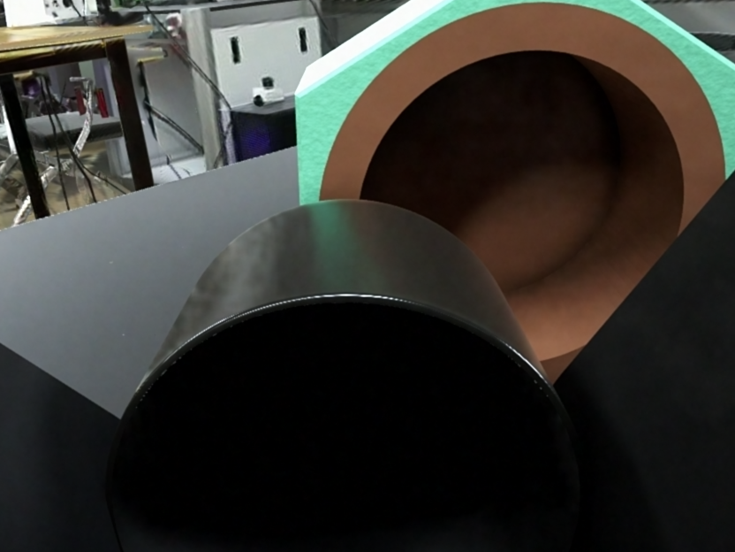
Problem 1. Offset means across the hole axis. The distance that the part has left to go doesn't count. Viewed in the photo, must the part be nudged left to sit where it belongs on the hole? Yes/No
No
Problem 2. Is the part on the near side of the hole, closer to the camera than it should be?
No
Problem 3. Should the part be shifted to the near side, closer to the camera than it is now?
Yes
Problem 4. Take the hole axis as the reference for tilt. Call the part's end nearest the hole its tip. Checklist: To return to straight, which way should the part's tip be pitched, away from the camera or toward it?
The tip should be pitched 2° toward the camera.
